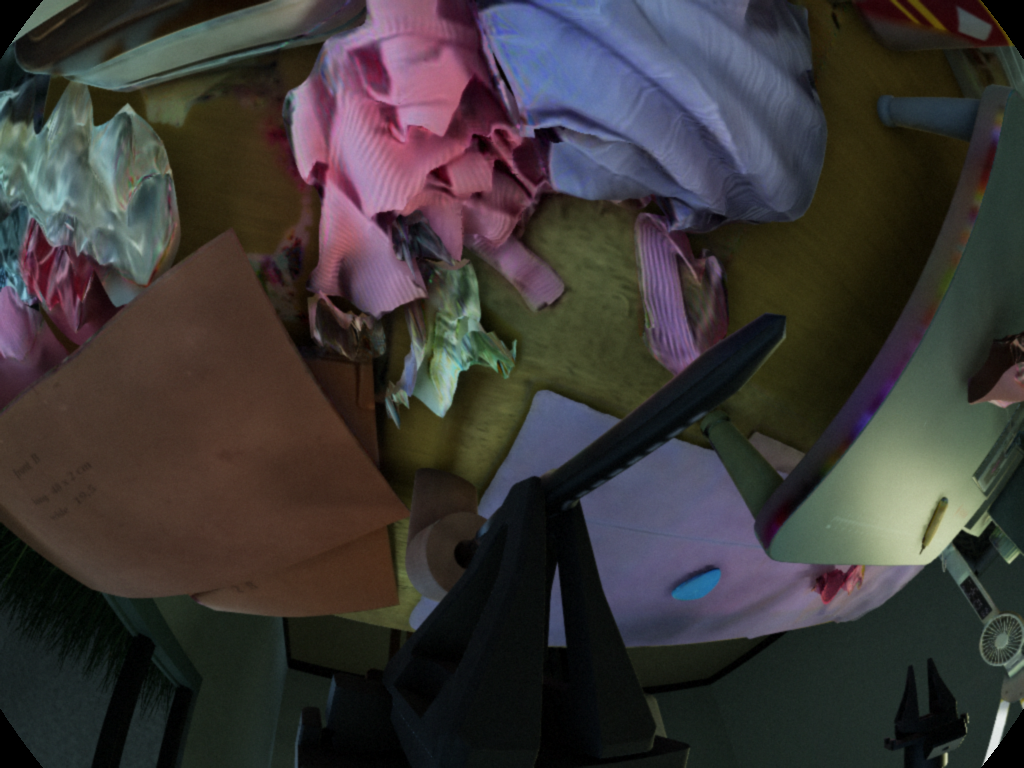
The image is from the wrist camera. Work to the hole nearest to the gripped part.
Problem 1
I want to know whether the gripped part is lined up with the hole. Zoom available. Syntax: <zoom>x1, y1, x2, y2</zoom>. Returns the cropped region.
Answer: <zoom>420, 490, 520, 590</zoom>
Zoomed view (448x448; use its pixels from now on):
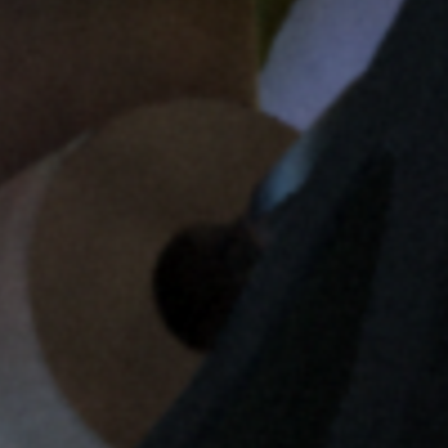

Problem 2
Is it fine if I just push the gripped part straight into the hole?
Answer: Not yet. Tilt the gripped part's tail end 5° toward the bottom of the picture, pivoting on its leading end. Shift the gripped part 2.8 mm toward the bottom of the picture and 2.7 mm toward the viewer. Then slide it straight in.

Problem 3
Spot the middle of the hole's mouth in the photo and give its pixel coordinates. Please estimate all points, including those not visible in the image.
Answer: (219, 291)

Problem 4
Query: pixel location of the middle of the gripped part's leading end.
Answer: (244, 249)

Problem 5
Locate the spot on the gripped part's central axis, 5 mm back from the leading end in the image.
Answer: (265, 235)

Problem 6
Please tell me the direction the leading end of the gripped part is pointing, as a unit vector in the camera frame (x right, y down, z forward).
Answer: [-0.46, 0.55, 0.69]

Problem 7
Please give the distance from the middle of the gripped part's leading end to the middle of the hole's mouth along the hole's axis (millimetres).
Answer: 2.5 mm

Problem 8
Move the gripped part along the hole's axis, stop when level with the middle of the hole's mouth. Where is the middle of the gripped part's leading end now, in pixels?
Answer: (232, 253)

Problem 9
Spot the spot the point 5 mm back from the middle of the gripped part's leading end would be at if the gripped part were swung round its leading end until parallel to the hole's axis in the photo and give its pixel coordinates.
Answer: (267, 239)
